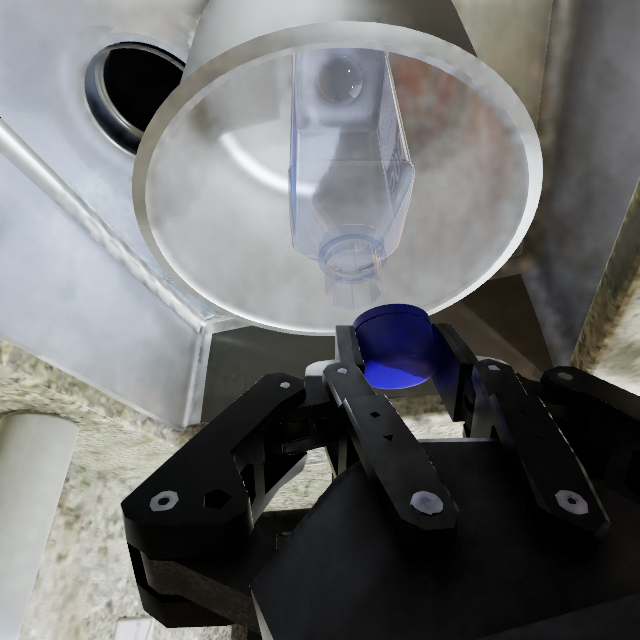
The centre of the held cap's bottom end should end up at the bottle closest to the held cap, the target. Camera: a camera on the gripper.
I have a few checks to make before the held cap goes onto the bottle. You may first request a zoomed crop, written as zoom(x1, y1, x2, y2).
zoom(290, 200, 470, 380)
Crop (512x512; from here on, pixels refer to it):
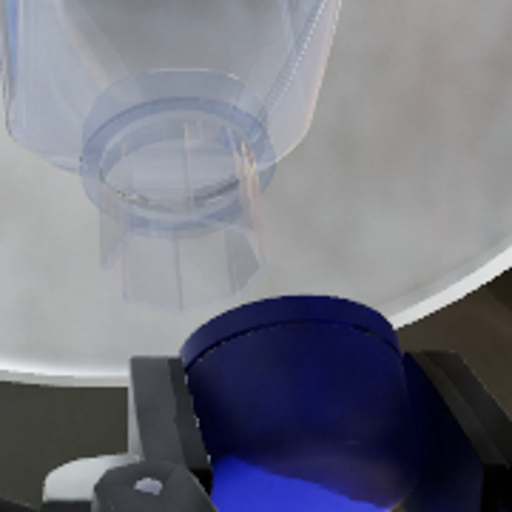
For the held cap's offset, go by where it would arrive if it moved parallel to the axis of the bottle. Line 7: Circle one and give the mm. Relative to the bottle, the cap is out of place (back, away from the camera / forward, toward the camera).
Forward, toward the camera, 2.5 mm
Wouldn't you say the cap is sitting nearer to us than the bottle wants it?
Yes
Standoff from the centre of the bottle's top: 19.9 mm
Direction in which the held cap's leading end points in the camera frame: [-0.03, -0.83, 0.56]
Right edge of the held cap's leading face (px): [398, 346]
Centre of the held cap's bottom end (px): [286, 359]
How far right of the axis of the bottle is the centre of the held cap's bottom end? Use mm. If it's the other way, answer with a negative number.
13.3
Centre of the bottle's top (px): [185, 268]
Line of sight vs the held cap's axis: 58°
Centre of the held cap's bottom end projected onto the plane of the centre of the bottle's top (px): [271, 248]
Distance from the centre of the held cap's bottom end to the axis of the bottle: 13.5 mm
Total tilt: 1°
